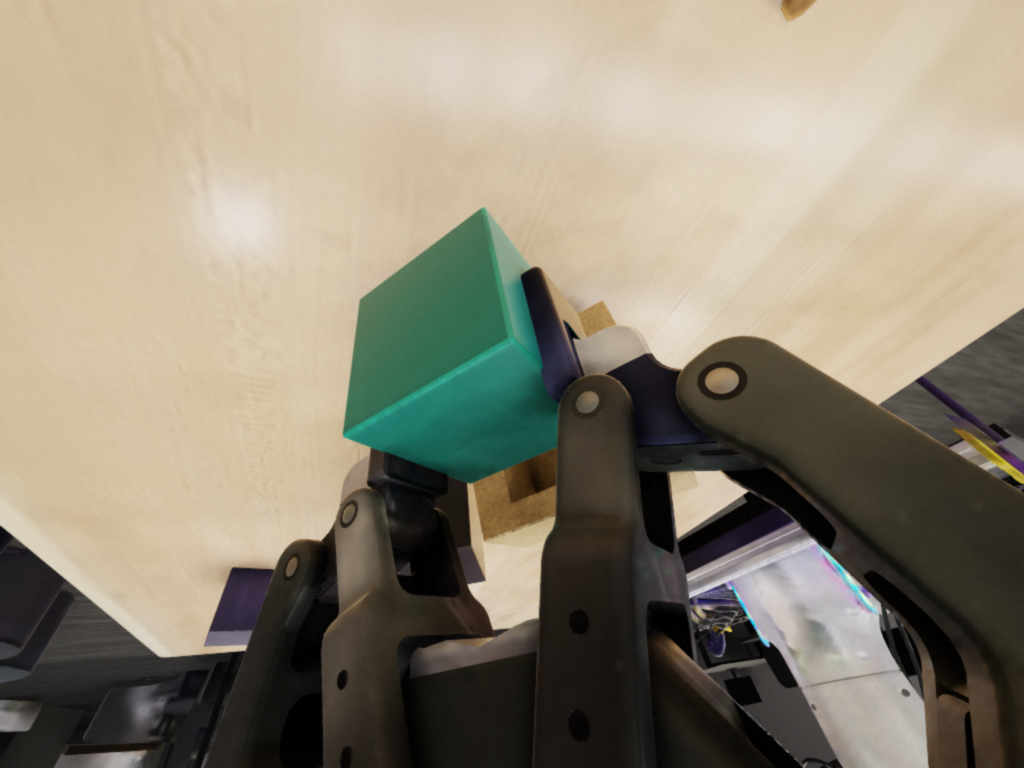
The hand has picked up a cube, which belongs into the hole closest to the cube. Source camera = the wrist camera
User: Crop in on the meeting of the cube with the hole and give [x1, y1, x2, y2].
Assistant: [370, 240, 720, 590]
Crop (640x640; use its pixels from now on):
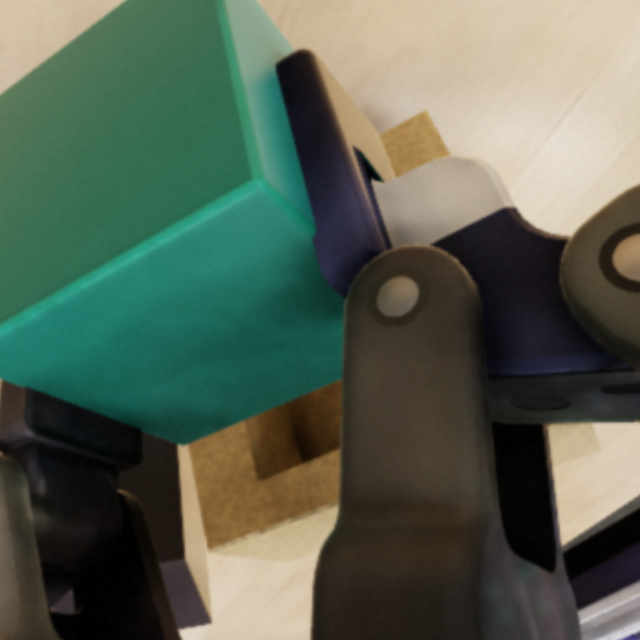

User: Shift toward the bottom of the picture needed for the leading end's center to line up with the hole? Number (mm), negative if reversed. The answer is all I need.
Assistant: -1

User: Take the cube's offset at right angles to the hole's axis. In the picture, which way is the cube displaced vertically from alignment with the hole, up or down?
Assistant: Down

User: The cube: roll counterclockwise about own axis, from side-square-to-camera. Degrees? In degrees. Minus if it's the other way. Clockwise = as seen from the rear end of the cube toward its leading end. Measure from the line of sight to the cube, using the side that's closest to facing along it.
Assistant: -32

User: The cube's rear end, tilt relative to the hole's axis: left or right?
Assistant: Left

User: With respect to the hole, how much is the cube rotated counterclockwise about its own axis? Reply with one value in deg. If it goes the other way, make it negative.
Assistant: -3

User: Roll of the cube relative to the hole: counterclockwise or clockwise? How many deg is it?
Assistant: Clockwise, 3°

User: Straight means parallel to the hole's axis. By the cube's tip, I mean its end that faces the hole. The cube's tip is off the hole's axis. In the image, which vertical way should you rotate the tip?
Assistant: Up

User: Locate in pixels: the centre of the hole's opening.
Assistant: (327, 331)

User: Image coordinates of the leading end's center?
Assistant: (273, 281)

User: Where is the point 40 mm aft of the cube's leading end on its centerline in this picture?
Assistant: (111, 154)

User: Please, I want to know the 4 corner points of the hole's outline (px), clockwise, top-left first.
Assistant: (211, 285), (391, 194), (480, 392), (258, 481)

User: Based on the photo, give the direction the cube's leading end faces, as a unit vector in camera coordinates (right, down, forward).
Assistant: [0.53, 0.43, 0.73]

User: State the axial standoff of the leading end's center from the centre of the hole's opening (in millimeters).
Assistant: 29 mm

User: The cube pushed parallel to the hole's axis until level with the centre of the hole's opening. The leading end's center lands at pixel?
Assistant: (336, 334)
